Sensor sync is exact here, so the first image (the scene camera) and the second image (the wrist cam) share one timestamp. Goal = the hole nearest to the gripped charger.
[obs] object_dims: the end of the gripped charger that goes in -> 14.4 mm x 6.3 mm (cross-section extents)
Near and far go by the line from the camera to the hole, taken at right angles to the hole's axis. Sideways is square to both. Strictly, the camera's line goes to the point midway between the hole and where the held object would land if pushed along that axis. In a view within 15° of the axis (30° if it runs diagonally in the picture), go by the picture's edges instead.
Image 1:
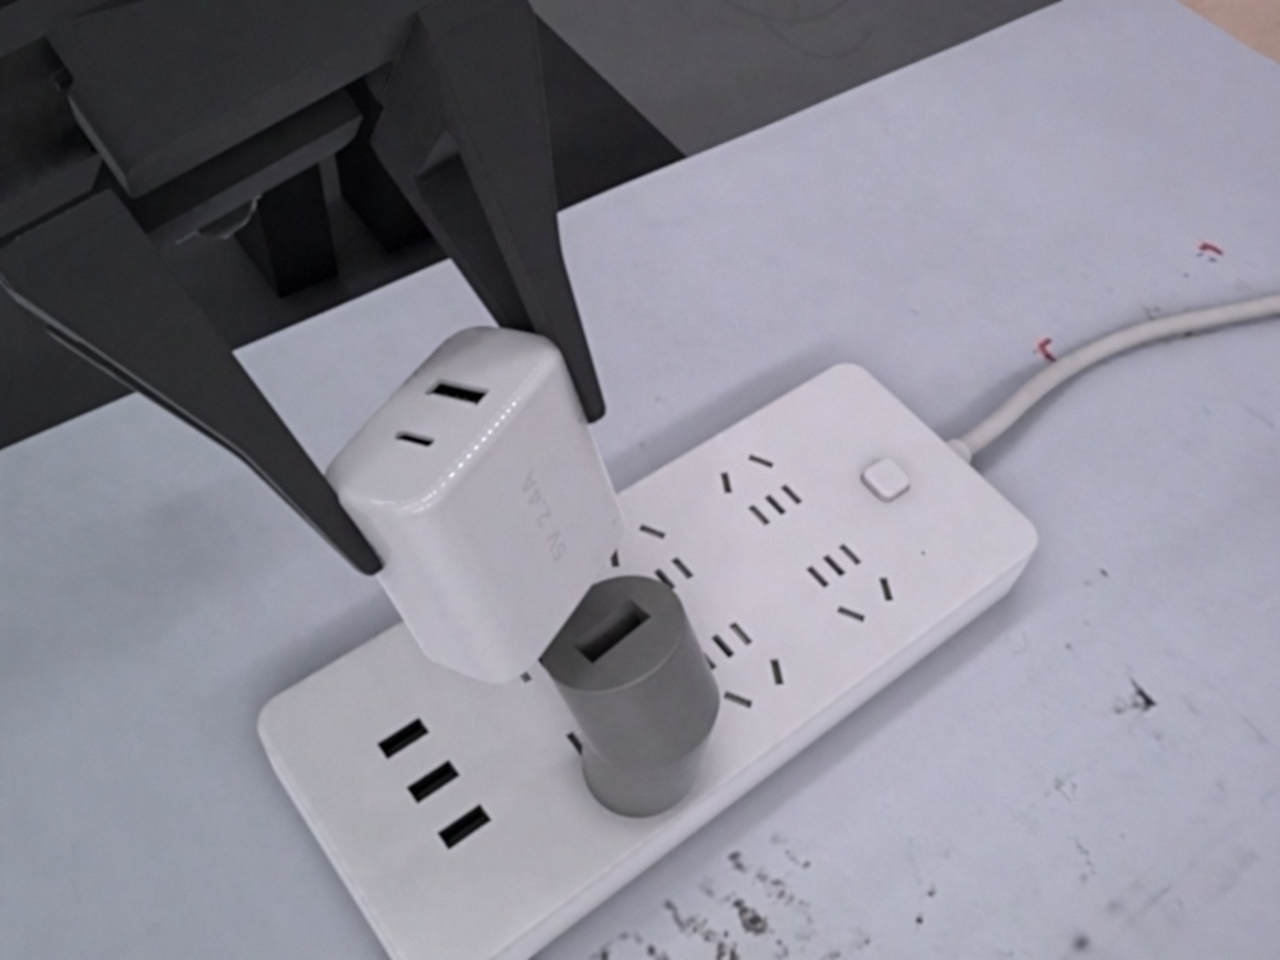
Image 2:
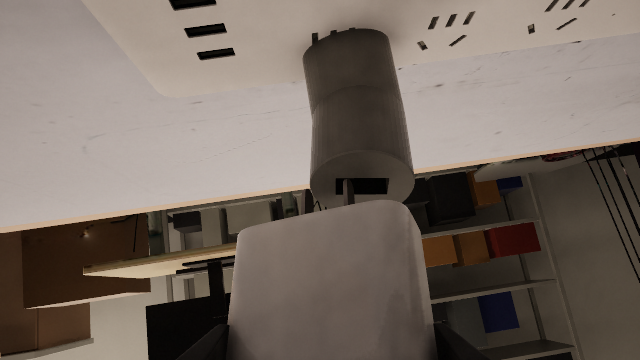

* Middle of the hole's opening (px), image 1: [611, 630]
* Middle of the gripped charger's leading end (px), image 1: [550, 632]
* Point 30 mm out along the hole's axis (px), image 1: [563, 536]
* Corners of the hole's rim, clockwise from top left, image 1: [571, 644], [629, 598], [651, 616], [592, 664]
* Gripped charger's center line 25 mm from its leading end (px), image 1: [513, 557]
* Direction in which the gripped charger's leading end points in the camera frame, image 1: [0.25, 0.69, 0.68]
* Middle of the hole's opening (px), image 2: [361, 186]
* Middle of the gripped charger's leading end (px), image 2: [327, 185]
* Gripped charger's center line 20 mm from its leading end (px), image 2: [328, 246]
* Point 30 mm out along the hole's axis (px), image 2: [366, 273]
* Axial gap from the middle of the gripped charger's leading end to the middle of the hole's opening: 5 mm
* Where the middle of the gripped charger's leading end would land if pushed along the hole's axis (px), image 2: [327, 173]
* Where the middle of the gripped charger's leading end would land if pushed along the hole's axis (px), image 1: [557, 645]

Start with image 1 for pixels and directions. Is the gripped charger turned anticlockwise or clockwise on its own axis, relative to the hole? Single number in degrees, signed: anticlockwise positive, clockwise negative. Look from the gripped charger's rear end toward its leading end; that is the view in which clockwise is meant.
+21

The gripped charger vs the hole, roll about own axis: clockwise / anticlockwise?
Anticlockwise

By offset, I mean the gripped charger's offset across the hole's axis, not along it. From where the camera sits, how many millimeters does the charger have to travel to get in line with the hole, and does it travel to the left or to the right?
12 mm, to the right

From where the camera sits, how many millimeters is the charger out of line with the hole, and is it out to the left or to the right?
12 mm, to the left

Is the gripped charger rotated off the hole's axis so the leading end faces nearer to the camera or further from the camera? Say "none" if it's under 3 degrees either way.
Further

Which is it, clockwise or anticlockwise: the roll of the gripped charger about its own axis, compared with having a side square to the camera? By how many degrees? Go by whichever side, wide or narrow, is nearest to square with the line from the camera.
36 degrees anticlockwise

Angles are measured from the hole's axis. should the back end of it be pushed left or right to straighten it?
left

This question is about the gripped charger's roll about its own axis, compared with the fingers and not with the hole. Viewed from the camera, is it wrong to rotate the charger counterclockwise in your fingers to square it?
Yes

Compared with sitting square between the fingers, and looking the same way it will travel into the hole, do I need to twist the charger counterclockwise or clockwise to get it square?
clockwise

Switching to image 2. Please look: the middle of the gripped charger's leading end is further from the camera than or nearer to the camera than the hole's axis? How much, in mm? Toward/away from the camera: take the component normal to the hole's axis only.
7 mm nearer

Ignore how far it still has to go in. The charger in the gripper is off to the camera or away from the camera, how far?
To the camera, 7 mm.
